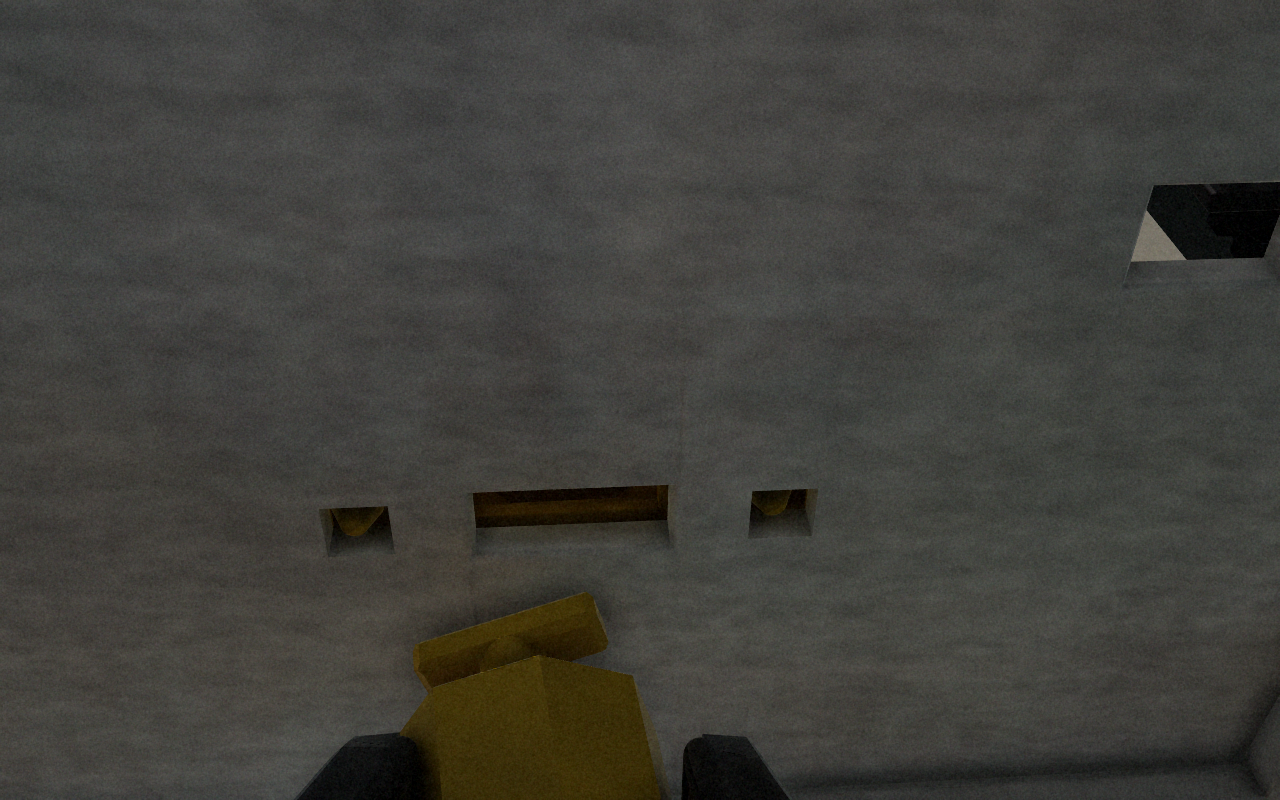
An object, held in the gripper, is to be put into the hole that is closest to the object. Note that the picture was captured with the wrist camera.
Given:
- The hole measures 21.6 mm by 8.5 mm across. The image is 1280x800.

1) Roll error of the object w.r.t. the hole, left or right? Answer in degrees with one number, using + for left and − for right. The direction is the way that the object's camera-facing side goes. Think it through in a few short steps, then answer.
Across its leading end, its midline runs from [420, 657] to [597, 603]
Matched to the hole, that would run from [414, 644] to [600, 617]
So it's rolled about 14° left
Answer: +14
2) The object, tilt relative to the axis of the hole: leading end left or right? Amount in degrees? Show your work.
Leading end at [508, 630]
10 mm back along its center line: [519, 708]
If it were straight, that would be at [507, 706]
The difference has a component of 12.1 px right
At about 9.89 px/mm, that's 12.1 / 9.89 = 1.2 mm
Its back end leans asin(1.2 / 10) = 7° that way, so its leading end points left
Answer: 7° left
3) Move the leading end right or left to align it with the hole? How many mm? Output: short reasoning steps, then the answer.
Leading end at [508, 630], hole at [572, 522]
Gap along the axis ≈ 7.3 mm
Pushed straight in, it lands at [509, 580]
Its miss has a component of 63.4 px left
Scale that way ≈ 9.1 px/mm
Offset = 63.4 / 9.1 = 7.0 mm
Answer: 7.0 mm right
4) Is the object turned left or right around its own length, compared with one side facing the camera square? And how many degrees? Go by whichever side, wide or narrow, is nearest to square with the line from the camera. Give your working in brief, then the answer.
Across its leading end, its midline runs from [420, 657] to [597, 603]
Square to the camera, that would run from [415, 646] to [600, 615]
So it's rolled about 12° left
Answer: 12° left
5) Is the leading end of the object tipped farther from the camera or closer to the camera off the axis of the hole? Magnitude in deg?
3° closer
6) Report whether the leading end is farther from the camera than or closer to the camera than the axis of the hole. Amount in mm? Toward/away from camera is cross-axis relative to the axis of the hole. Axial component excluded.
8.8 mm farther
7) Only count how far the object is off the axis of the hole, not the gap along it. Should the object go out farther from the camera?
No
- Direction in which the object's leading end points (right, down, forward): [-0.19, -0.65, 0.73]
